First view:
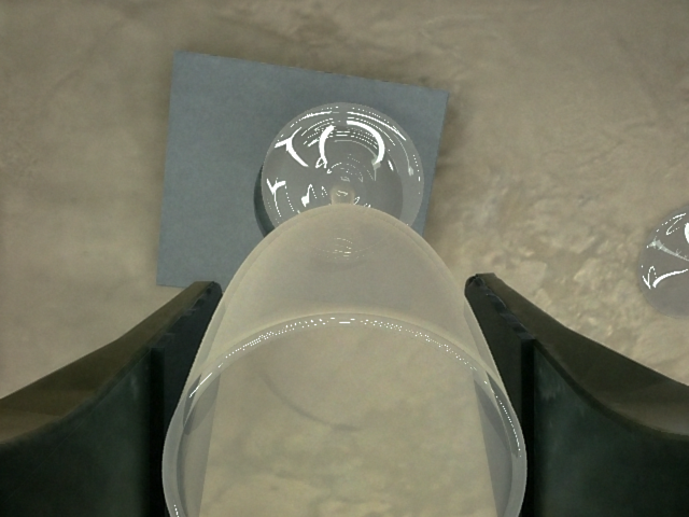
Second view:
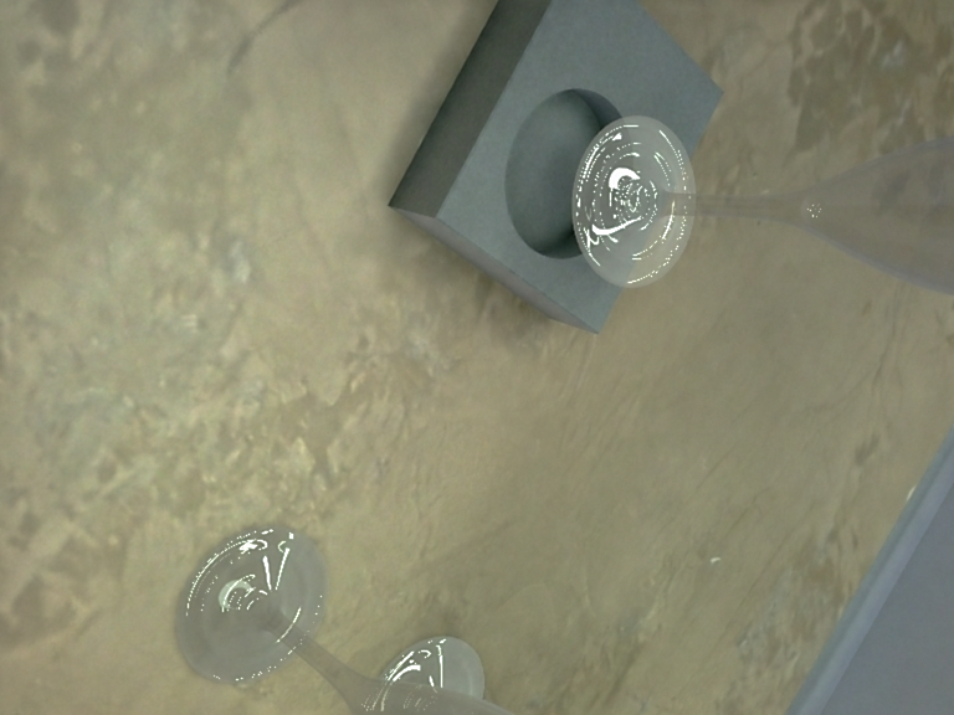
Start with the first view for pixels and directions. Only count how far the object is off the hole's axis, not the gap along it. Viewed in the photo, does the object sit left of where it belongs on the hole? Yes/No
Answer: No
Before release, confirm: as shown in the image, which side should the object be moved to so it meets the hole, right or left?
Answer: Left
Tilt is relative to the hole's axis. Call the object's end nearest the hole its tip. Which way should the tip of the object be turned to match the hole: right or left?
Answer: Left
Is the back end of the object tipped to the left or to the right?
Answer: left
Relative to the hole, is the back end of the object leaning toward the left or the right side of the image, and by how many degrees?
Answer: Toward the left side, 7 degrees
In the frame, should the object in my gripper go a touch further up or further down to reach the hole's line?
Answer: down
